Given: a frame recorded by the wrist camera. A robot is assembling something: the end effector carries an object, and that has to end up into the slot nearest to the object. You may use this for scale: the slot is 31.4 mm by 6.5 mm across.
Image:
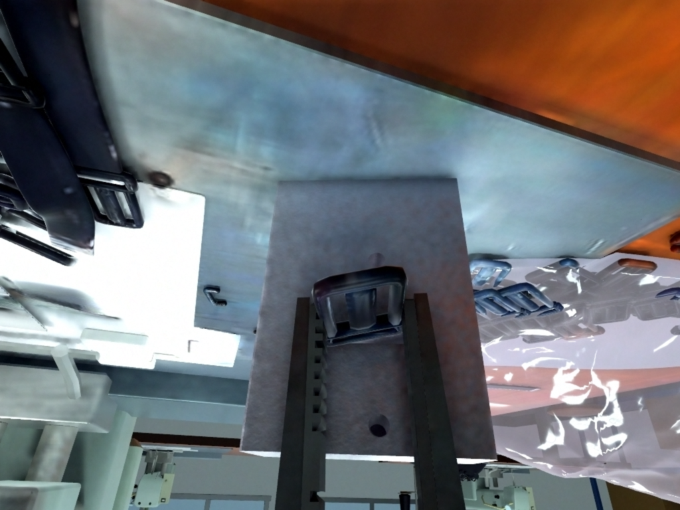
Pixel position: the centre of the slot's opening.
(377, 334)
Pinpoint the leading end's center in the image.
(363, 336)
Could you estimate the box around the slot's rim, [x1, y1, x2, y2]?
[331, 324, 424, 344]
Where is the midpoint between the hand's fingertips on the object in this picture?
(362, 307)
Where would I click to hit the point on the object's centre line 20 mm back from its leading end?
(361, 313)
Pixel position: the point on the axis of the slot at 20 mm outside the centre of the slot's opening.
(379, 312)
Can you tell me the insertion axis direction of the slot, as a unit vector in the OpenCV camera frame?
[0.06, 0.49, 0.87]
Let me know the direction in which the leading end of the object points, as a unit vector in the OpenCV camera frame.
[0.08, 0.50, 0.86]
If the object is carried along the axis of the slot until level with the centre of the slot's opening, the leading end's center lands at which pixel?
(363, 339)
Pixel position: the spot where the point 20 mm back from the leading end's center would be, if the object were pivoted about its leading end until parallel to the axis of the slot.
(362, 314)
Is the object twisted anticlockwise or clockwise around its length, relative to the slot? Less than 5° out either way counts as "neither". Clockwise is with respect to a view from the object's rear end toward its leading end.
anticlockwise
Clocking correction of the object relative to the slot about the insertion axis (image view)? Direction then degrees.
CW 11.6 deg
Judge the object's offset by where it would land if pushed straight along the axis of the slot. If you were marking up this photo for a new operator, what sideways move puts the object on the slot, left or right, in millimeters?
Right, 4.8 mm
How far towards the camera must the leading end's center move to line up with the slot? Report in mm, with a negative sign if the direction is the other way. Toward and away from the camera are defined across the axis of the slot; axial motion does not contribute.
-2.0
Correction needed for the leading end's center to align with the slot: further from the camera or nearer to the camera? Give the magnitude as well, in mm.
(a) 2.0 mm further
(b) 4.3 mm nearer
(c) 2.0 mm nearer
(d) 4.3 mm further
a
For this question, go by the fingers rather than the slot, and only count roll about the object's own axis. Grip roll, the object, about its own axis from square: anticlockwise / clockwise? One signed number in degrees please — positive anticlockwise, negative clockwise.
9.3
